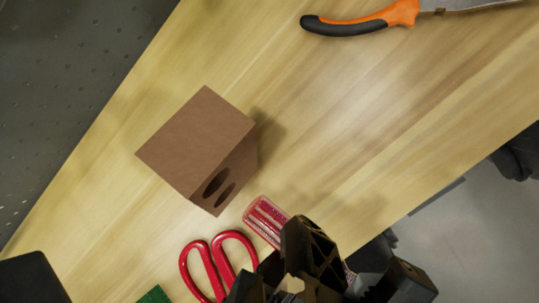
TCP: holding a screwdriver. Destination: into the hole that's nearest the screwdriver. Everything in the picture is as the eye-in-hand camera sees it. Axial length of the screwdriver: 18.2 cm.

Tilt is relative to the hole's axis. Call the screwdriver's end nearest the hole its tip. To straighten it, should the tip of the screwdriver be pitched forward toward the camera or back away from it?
The tip should be pitched forward toward the camera.
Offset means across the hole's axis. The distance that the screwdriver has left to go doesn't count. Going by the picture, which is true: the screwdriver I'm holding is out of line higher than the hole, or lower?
higher
